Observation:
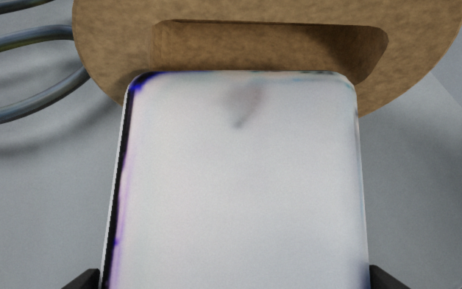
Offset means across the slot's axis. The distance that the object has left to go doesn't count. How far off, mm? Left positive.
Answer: 8.9 mm

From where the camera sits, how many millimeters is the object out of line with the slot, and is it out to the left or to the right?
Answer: 8.9 mm, to the left

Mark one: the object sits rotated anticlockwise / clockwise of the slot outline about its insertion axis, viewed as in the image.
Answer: anticlockwise

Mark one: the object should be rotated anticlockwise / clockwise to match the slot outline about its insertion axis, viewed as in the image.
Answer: clockwise

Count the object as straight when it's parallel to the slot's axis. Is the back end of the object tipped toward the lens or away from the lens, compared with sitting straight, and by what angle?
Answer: Away from the lens, 7°

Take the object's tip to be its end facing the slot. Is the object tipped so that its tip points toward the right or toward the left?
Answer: Its tip points toward the right.

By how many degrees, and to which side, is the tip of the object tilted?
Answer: 5° to the right

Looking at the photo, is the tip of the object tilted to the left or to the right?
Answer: To the right.

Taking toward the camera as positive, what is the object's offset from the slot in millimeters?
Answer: -6.5 mm

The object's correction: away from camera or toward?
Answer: Toward the camera.

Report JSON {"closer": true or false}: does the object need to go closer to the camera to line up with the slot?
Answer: {"closer": true}
